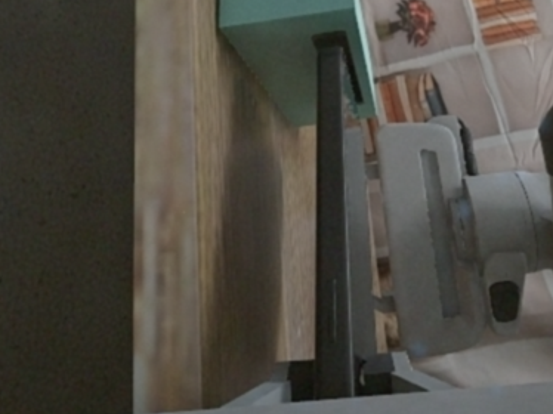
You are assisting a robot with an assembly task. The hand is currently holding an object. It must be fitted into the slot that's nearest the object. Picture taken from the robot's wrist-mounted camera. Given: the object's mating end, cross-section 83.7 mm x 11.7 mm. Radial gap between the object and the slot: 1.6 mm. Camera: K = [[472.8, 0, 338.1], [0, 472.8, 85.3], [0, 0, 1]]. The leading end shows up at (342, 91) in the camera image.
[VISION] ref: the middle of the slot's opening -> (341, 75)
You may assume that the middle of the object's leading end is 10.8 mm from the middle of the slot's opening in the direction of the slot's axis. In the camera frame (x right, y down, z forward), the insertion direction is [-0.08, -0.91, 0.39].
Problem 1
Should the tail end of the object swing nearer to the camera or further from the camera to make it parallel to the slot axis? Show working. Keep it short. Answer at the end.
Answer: If it were straight, the object would be seen about 68° from end-on
It's seen about 53° from end-on
Its tail end leans 68 - 53 = 15° nearer to the camera, so its leading end points further from the camera
So: further
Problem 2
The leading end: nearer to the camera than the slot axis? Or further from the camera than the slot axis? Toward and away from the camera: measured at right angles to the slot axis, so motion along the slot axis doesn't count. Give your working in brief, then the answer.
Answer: Leading end at (342, 91), slot at (341, 75)
Gap along the axis ≈ 10.8 mm
Pushed straight in, it lands at (341, 73)
Its miss has a component of 2.3 px nearer to the camera
Scale that way ≈ 0.78 px/mm
Offset = 2.3 / 0.78 = 2.9 mm
So: nearer
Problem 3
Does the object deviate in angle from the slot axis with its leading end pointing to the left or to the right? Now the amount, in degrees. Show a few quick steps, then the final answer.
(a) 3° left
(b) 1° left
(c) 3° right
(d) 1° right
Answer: Leading end at (342, 91)
50 mm back along its center line: (346, 179)
If it were straight, that would be at (352, 187)
The difference has a component of 5.0 px to the left
At about 2.14 px/mm, that's 5.0 / 2.14 = 2.3 mm
Its tail end leans asin(2.3 / 50) = 3° that way, so its leading end points to the right
So: c
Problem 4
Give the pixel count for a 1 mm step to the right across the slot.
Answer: 1.9
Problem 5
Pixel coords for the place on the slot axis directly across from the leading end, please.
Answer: (343, 94)
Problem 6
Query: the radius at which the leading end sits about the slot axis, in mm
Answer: 3.0 mm
